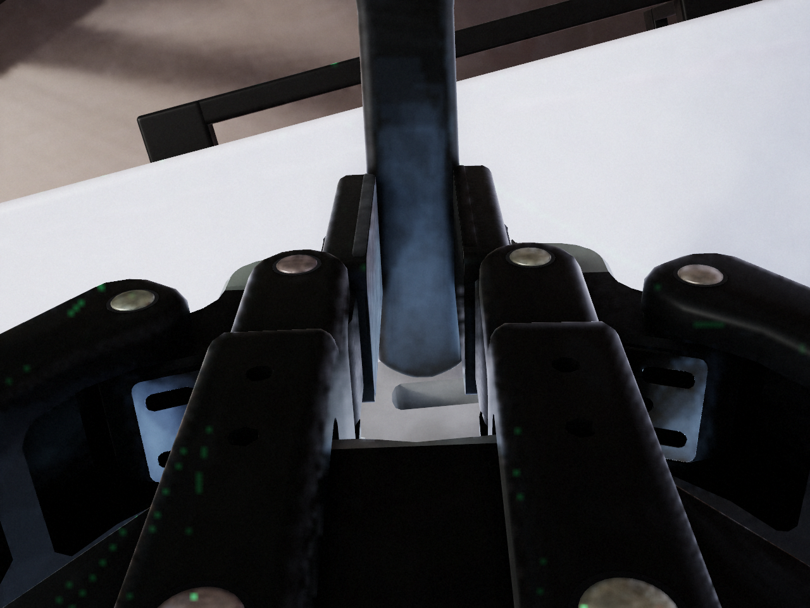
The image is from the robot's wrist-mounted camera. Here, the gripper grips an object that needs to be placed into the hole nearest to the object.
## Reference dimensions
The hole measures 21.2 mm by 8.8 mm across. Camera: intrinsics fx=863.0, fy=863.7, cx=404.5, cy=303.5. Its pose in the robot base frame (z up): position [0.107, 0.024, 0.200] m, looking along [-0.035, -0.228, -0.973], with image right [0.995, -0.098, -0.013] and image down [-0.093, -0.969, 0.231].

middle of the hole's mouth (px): [448, 392]
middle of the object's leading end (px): [422, 375]
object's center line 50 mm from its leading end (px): [411, 111]
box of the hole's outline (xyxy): [392, 375, 505, 409]
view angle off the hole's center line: 56°
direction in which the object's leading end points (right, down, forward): [0.05, 0.87, 0.48]
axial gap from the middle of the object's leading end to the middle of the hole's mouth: 0.004 m
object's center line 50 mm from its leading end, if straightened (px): [394, 110]
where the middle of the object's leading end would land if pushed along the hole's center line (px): [424, 392]
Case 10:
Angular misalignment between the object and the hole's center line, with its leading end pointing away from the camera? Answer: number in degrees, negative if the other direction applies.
1
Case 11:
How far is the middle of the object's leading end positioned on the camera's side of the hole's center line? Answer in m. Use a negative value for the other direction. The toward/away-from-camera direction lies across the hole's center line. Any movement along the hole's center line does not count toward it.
-0.001
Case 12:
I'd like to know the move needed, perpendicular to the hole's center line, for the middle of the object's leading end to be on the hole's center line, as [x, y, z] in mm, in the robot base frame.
[4.5, -0.1, 0.5]
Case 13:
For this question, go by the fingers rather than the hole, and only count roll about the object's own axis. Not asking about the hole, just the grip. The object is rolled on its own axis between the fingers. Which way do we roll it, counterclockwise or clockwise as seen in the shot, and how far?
Counterclockwise, 2°
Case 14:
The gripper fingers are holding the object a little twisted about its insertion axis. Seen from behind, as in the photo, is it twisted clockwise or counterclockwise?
Clockwise
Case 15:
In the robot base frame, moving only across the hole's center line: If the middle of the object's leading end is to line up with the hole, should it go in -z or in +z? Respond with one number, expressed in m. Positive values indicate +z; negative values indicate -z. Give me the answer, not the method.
0.000
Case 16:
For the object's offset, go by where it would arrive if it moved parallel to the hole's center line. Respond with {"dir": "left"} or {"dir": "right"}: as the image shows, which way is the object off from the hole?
{"dir": "left"}
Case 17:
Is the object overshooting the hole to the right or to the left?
left
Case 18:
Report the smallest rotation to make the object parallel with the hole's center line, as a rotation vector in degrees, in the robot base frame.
[-1, -1, 3]
